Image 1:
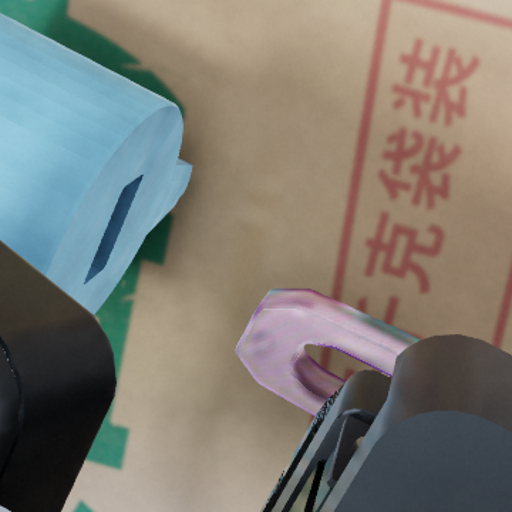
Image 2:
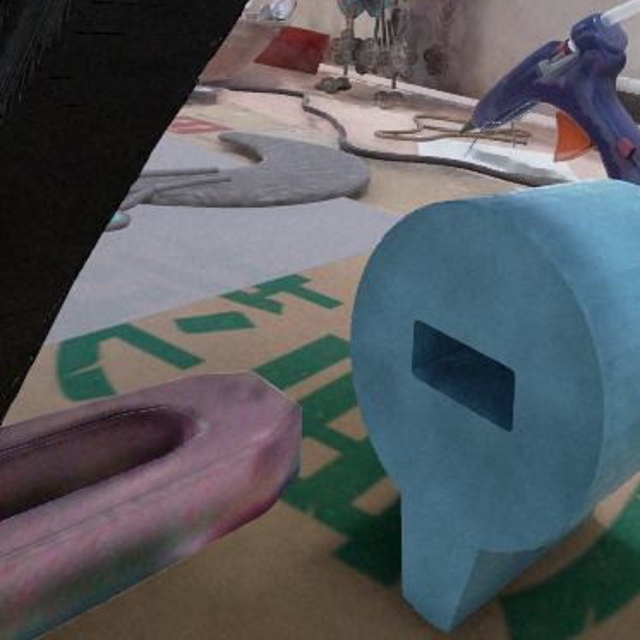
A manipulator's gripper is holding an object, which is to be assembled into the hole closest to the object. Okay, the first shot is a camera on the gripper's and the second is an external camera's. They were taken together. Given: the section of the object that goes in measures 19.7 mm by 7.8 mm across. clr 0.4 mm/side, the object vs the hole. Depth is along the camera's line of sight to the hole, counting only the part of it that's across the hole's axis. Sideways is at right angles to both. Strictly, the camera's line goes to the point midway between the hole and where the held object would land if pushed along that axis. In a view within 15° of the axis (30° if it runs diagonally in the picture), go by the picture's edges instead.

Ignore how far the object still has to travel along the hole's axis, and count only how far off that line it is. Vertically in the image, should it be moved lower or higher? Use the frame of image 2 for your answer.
Lower

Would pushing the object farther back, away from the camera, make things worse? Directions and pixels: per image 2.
Yes

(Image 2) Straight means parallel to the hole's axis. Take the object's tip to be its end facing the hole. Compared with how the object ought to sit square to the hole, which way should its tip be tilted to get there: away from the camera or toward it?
Away from the camera

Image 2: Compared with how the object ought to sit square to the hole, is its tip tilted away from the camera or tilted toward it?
Toward it

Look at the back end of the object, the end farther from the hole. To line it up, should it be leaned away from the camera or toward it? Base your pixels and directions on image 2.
Toward it
